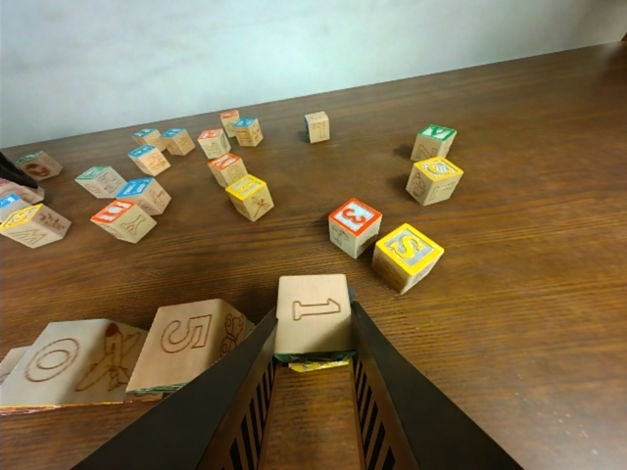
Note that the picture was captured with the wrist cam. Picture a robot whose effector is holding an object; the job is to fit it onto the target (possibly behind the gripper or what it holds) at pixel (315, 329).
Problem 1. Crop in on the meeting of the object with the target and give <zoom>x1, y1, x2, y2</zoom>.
<zoom>260, 270, 390, 400</zoom>
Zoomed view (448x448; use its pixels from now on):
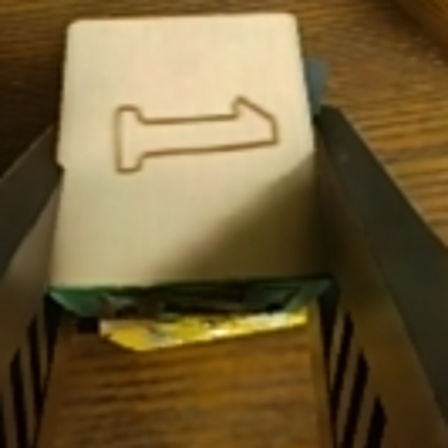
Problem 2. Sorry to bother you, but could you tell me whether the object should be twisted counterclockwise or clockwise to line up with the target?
Counterclockwise
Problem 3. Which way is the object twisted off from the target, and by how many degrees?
Clockwise, 6°
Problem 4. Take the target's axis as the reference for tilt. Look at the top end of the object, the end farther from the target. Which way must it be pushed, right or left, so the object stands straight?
Left
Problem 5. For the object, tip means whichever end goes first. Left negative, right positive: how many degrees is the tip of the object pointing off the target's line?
-6°
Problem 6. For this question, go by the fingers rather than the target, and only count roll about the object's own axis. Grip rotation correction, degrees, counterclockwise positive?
-2°
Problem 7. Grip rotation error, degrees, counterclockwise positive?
+2°
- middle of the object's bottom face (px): (188, 198)
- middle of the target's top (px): (191, 202)
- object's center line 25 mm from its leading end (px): (186, 145)
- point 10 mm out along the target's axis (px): (184, 185)
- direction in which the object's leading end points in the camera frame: [0.01, 0.63, 0.78]
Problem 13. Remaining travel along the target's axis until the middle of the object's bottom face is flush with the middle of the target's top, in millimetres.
Can't tell exactly when looking along the axis: probably 1 to 13 mm. A side view would settle it.
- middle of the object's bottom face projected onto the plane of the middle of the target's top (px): (190, 204)
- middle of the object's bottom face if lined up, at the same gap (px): (189, 197)
